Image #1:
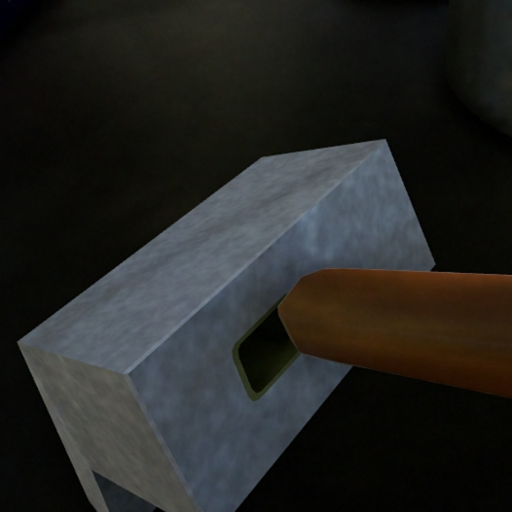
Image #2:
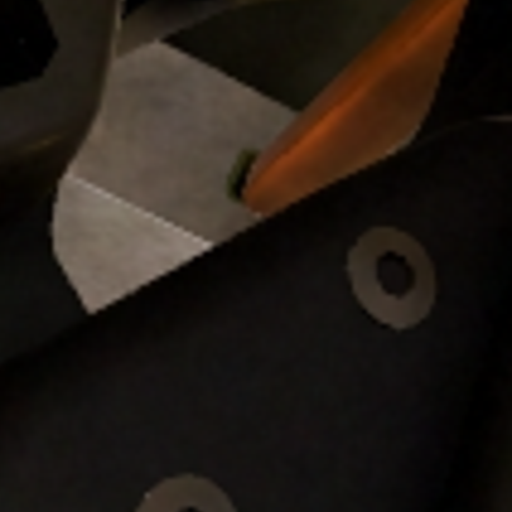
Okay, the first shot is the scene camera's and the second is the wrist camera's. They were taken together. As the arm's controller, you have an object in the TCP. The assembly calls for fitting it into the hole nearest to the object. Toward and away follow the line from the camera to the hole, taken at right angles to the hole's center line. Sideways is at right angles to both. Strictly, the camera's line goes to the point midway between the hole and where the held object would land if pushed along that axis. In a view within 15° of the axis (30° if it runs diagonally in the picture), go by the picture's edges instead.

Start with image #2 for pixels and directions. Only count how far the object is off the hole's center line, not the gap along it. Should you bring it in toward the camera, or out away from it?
Out away from it

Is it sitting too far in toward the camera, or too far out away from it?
Too far in toward the camera

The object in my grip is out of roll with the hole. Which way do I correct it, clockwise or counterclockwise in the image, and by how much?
Clockwise, by 6°.
